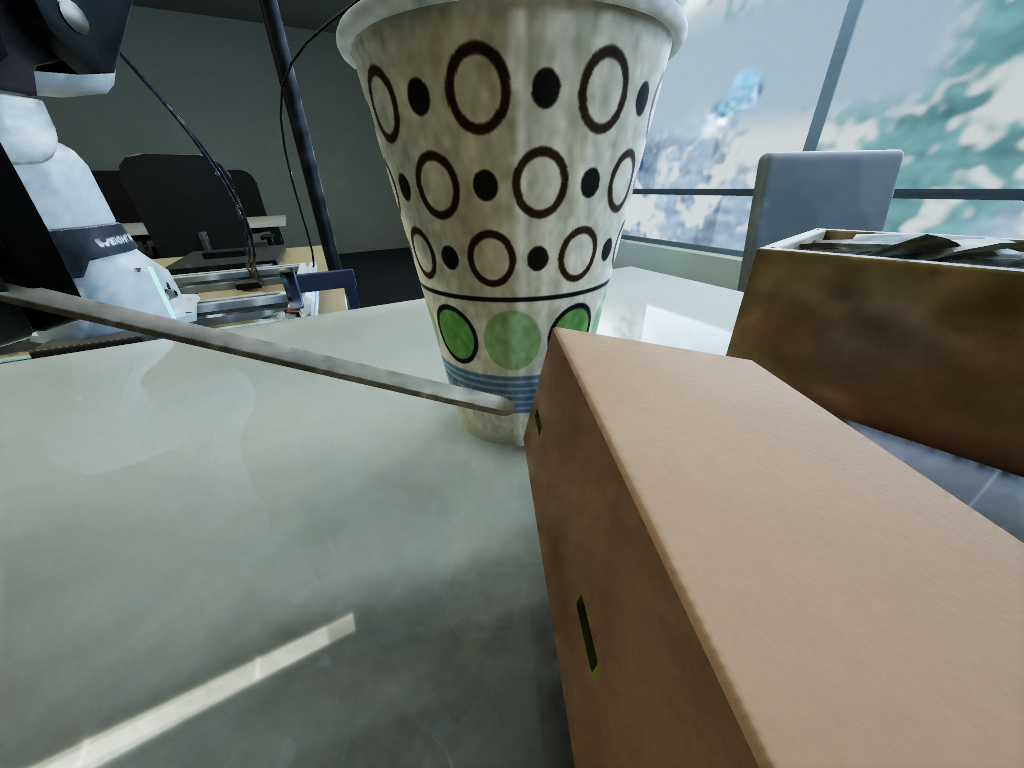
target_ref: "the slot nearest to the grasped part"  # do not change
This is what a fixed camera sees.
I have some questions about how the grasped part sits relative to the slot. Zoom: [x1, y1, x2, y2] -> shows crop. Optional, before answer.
[370, 300, 610, 540]
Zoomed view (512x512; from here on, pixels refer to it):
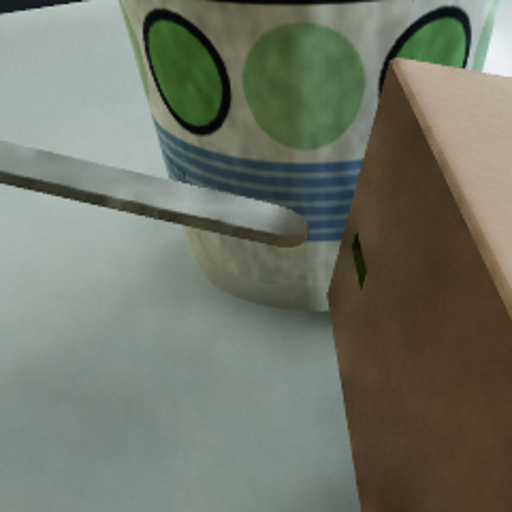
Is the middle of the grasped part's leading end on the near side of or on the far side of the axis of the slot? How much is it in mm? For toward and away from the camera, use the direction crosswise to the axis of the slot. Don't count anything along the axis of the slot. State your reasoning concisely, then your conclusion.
Leading end at [307, 232], slot at [358, 259]
Gap along the axis ≈ 6.3 mm
Pushed straight in, it lands at [372, 240]
Its miss has a component of 11.3 px to the near side
Scale that way ≈ 2.53 px/mm
Offset = 11.3 / 2.53 = 4.5 mm
Answer: Near side, 4.5 mm
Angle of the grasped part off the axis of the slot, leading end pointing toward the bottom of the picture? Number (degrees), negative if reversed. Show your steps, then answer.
Leading end at [307, 232]
20 mm back along its center line: [95, 182]
If it were straight, that would be at [90, 203]
The difference has a component of 21.6 px toward the top of the picture
At about 11.08 px/mm, that's 21.6 / 11.08 = 1.9 mm
Its rear end leans asin(1.9 / 20) = 5° that way, so its leading end points toward the bottom of the picture
Answer: 5
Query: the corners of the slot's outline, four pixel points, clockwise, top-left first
[356, 229], [366, 272], [361, 291], [351, 248]
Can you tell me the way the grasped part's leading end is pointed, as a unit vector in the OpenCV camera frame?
[0.96, 0.23, 0.13]
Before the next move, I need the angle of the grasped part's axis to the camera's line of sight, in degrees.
81°
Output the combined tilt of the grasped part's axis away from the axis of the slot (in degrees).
6°
